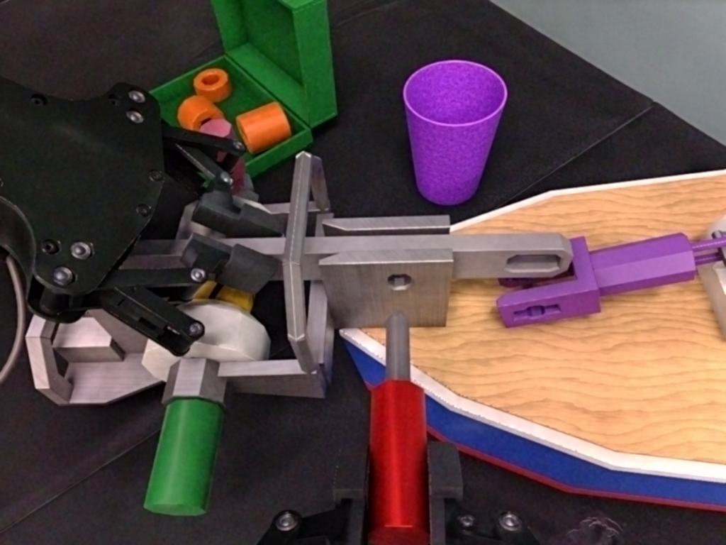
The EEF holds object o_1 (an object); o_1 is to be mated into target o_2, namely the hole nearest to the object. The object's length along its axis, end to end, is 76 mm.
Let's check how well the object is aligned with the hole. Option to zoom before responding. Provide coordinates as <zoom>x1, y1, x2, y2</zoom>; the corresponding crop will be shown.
<zoom>280, 220, 470, 410</zoom>
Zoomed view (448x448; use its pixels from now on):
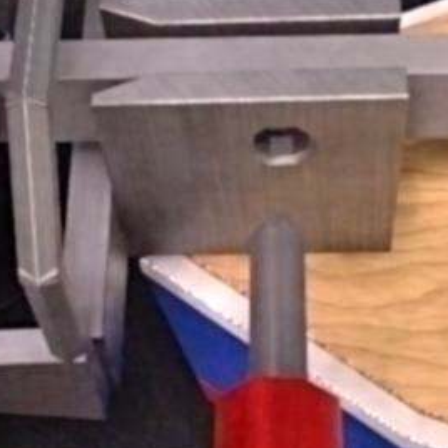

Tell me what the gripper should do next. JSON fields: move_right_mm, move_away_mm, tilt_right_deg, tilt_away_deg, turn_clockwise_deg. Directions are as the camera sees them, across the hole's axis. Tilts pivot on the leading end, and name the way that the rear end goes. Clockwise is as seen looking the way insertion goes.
{"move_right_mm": 0.9, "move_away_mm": 9.3, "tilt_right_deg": 0, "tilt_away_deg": 12, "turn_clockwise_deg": 0}
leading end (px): (277, 220)
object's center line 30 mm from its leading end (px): (278, 388)
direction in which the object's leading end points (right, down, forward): [0.04, -0.70, 0.71]
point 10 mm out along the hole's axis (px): (282, 197)

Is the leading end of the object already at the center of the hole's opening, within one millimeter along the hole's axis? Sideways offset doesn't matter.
no
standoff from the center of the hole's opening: 19.3 mm
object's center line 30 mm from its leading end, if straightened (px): (279, 410)
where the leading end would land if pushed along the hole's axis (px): (276, 114)
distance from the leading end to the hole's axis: 9.3 mm
